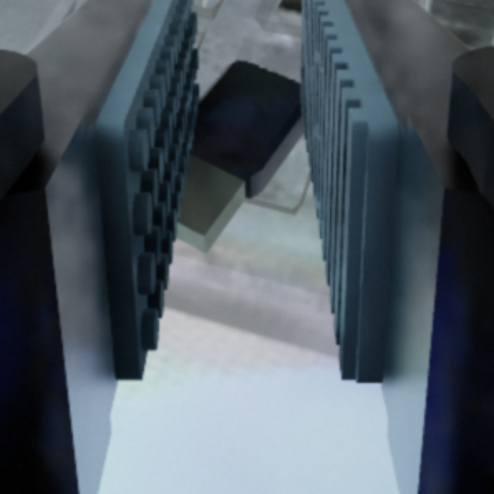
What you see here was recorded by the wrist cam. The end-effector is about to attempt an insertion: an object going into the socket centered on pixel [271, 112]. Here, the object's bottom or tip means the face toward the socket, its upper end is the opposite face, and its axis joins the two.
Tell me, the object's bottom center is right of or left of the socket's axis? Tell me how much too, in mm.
Left, 7.4 mm
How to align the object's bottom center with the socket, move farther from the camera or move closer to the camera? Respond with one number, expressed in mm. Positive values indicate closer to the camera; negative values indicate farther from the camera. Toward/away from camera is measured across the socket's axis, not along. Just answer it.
-17.5
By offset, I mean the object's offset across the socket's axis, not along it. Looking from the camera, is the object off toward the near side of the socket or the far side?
Near side
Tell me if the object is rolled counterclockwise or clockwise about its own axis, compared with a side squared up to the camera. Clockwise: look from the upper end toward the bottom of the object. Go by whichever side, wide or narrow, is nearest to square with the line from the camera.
Clockwise
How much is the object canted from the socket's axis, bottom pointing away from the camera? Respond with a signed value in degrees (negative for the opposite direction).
-1
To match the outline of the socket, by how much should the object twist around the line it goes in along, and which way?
Anticlockwise, 14°.
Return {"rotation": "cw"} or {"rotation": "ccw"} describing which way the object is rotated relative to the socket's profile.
{"rotation": "cw"}
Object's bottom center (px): (226, 164)
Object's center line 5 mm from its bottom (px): (225, 143)
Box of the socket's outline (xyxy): [181, 31, 351, 210]
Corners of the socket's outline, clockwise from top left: (247, 31), (351, 53), (301, 210), (181, 179)
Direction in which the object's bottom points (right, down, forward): [0.04, 0.65, 0.76]
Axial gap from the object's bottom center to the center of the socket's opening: 9.9 mm
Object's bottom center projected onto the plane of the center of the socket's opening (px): (229, 201)
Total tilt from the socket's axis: 1°
